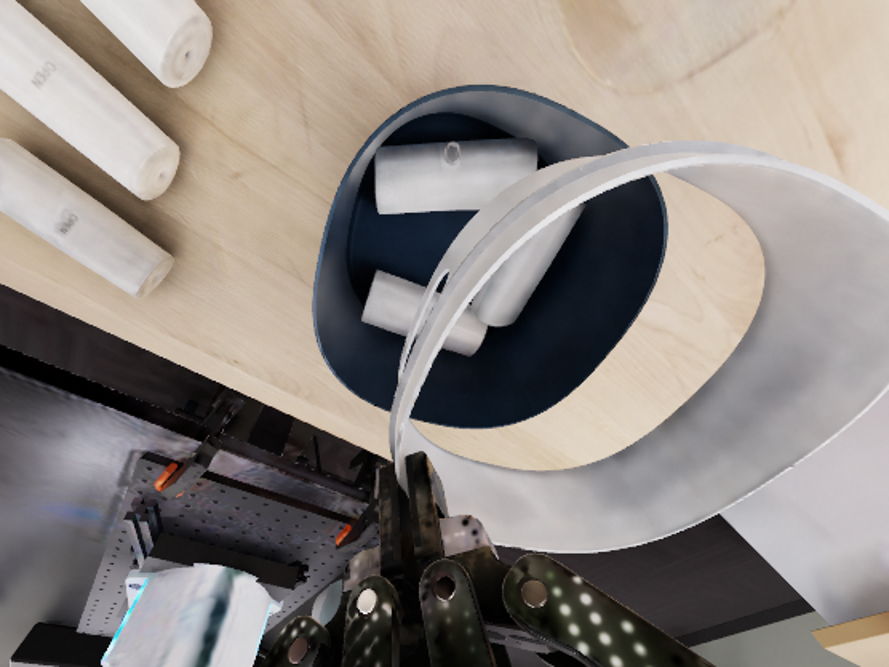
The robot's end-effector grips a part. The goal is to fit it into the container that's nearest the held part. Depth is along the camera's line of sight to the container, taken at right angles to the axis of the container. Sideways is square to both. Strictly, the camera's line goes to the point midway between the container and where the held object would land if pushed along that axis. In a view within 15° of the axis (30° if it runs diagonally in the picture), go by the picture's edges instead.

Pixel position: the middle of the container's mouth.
(478, 310)
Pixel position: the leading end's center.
(566, 361)
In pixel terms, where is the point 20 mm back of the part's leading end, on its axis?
(591, 392)
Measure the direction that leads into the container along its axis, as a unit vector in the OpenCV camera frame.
[-0.03, -0.60, 0.80]
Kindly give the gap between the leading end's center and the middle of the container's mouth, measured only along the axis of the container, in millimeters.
20.4
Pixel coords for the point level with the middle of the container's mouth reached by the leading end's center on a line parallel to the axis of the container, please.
(547, 335)
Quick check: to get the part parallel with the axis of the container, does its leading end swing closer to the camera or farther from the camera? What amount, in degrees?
1° closer
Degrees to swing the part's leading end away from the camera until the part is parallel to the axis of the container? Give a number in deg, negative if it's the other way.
-1
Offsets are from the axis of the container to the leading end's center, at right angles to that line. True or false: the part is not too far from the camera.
False
